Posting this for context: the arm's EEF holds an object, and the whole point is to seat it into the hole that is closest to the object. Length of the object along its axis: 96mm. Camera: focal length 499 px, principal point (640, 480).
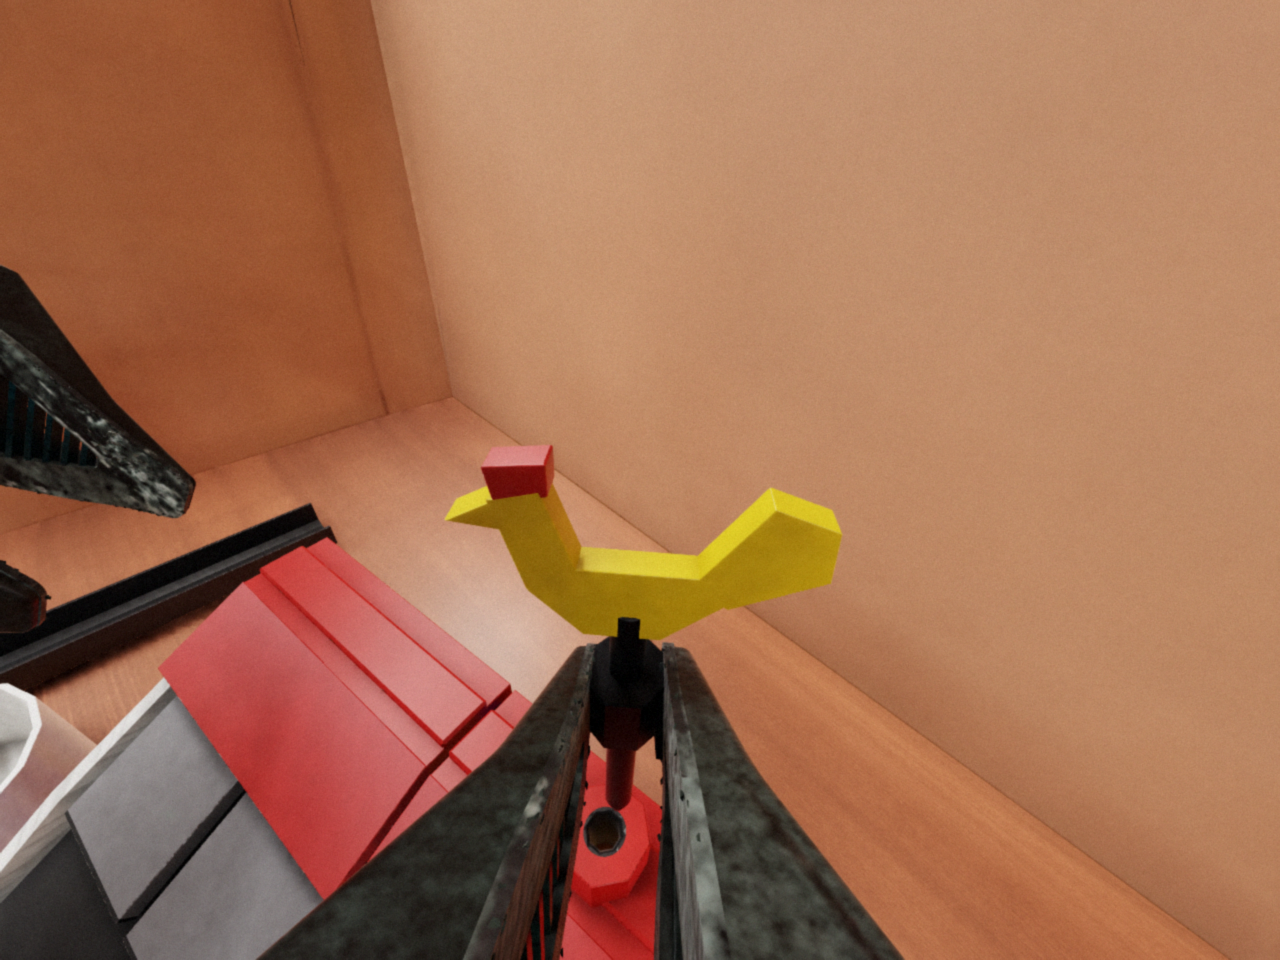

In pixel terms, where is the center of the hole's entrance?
(604, 831)
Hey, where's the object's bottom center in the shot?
(617, 805)
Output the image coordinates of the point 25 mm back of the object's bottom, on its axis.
(621, 752)
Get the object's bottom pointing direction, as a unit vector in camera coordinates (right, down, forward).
[-0.05, 0.81, 0.58]
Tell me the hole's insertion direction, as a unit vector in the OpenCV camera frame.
[-0.05, 0.80, 0.60]
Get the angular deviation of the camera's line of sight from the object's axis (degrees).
21.4
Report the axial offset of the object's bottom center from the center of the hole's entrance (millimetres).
17.9
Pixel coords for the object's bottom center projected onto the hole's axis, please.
(605, 802)
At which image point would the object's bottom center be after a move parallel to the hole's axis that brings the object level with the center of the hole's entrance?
(616, 833)
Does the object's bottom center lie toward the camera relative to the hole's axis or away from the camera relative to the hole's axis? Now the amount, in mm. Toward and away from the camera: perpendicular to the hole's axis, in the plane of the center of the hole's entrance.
0.6 mm toward
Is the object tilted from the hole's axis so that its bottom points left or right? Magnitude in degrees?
0.2 degrees left
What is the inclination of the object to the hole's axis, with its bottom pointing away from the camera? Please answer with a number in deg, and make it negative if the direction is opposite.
-1.7
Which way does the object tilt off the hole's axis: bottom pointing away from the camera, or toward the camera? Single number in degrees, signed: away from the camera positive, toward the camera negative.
-1.7
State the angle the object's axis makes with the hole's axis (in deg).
1.7
